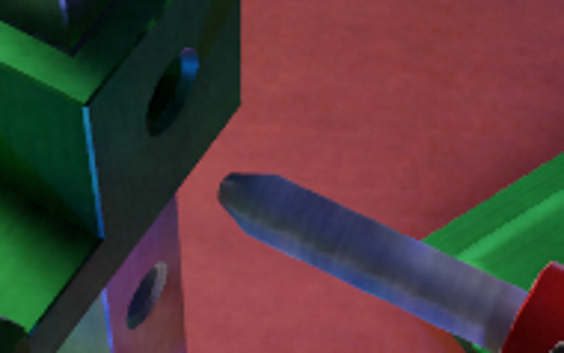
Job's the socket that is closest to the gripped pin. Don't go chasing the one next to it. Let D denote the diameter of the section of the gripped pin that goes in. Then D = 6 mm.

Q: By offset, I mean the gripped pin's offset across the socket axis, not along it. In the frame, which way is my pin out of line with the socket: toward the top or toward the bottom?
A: bottom

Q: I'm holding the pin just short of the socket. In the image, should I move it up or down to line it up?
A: up

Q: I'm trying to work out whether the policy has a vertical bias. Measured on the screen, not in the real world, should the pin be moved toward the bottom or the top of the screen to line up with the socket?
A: Top

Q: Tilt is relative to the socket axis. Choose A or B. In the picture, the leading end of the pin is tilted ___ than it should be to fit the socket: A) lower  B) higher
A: A

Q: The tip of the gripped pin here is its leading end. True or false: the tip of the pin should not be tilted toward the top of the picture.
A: False

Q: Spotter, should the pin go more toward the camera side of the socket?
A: Yes
